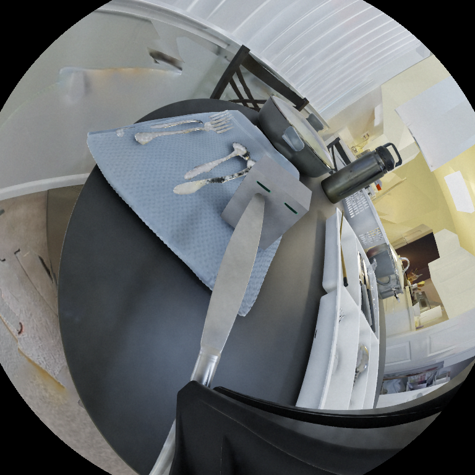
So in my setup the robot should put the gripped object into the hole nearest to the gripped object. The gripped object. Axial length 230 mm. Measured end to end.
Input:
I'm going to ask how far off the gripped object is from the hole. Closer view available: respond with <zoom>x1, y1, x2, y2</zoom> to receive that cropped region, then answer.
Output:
<zoom>220, 150, 320, 250</zoom>
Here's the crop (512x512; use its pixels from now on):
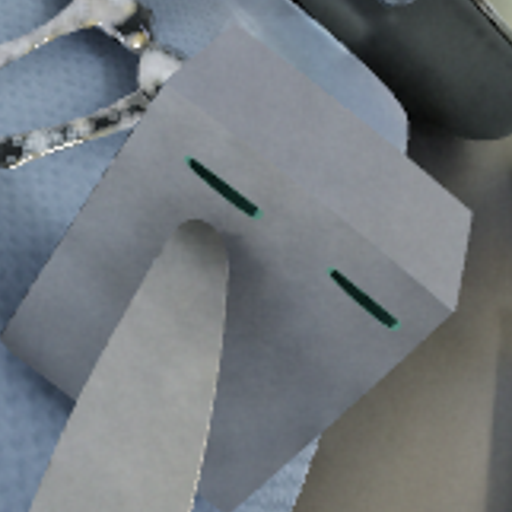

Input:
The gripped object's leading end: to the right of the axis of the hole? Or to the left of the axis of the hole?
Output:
Left

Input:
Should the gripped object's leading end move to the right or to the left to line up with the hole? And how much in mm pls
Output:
Right, 1 mm

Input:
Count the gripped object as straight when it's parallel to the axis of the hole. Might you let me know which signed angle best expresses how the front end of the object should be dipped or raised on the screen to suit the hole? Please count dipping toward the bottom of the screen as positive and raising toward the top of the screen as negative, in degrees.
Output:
+9°

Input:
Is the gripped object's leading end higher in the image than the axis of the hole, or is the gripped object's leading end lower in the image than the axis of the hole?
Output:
Lower

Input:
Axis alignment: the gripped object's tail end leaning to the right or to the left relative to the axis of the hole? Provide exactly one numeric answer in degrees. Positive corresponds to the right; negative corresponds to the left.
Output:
+8

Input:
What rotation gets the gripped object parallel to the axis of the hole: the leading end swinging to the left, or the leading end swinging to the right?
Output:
Right

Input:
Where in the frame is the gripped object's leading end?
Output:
[207, 224]

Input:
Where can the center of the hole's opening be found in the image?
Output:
[222, 188]

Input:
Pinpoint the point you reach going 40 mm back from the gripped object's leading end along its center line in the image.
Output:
[149, 411]

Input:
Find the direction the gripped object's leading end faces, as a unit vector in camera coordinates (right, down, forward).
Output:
[0.26, -0.73, 0.63]

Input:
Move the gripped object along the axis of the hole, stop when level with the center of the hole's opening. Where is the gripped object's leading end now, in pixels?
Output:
[212, 217]

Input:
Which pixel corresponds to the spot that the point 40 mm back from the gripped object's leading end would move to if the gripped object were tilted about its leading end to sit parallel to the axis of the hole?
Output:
[104, 363]
